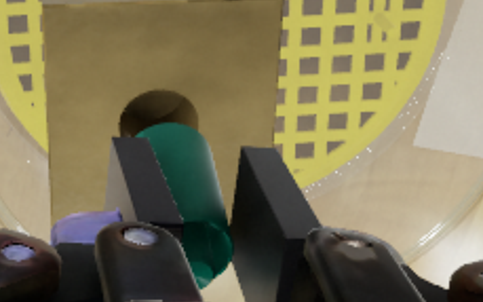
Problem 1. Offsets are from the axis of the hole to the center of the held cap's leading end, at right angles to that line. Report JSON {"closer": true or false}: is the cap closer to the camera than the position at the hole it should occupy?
{"closer": true}
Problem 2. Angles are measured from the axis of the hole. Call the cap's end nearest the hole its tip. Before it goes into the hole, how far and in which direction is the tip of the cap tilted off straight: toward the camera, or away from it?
4° toward the camera
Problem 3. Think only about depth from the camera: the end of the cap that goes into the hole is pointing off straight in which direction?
Toward the camera
